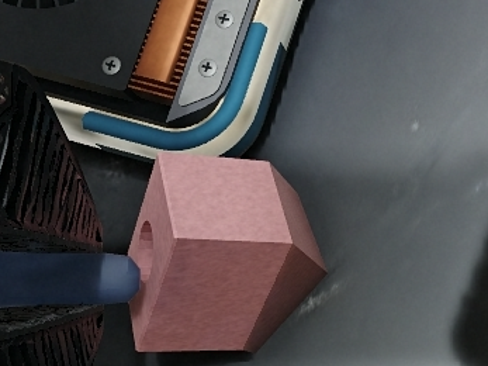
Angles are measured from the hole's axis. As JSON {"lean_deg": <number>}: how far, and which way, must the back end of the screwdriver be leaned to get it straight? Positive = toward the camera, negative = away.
{"lean_deg": 18.7}
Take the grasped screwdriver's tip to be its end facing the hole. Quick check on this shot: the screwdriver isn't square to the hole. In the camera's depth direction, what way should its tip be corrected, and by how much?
Away from the camera, 18.7°
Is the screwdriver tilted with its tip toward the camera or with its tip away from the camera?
It's tilted 18.7° with its tip toward the camera.
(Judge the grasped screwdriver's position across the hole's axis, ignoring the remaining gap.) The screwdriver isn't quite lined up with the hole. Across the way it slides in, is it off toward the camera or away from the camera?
toward
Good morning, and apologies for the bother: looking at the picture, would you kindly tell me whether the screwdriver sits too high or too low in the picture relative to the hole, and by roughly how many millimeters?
Too low, by 5.8 mm
